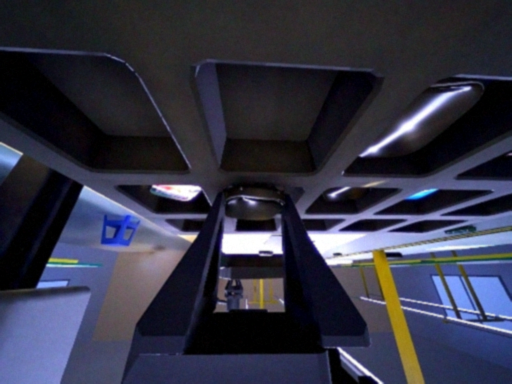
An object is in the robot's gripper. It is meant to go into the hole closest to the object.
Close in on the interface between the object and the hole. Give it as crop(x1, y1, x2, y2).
crop(110, 80, 330, 300)
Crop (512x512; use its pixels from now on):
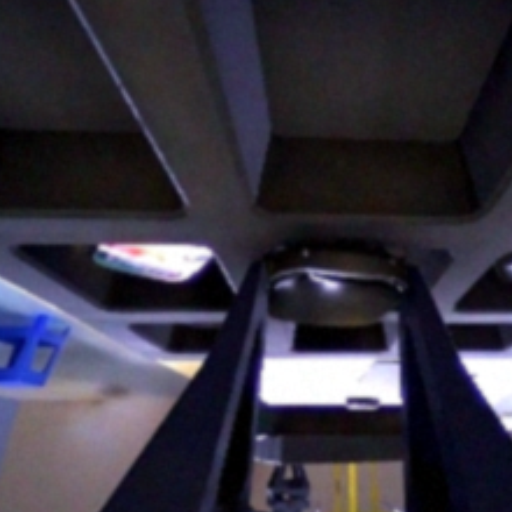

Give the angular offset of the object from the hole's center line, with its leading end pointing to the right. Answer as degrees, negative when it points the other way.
+1.7

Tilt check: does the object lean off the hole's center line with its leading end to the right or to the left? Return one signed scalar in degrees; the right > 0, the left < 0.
+1.7

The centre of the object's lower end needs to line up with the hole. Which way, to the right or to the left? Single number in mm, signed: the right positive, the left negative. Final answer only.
+7.6

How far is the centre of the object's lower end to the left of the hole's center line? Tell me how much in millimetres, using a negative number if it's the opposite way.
+7.6

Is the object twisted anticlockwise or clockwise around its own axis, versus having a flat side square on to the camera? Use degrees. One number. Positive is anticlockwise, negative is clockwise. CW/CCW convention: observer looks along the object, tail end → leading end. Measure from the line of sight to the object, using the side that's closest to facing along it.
-10.5

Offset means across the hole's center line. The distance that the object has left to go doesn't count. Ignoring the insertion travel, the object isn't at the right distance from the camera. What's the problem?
It's too close to the camera.

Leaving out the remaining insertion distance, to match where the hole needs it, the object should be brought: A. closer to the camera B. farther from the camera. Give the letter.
B

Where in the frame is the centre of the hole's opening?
(353, 286)

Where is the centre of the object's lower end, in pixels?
(331, 272)

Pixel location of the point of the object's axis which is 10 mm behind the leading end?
(331, 300)

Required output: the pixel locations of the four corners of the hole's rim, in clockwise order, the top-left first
(261, 246), (460, 250), (413, 312), (279, 311)

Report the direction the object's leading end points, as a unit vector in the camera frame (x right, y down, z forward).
[0.02, -0.91, 0.41]

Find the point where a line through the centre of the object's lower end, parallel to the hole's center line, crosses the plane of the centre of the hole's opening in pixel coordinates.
(331, 264)

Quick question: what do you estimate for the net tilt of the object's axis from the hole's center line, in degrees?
1.9°
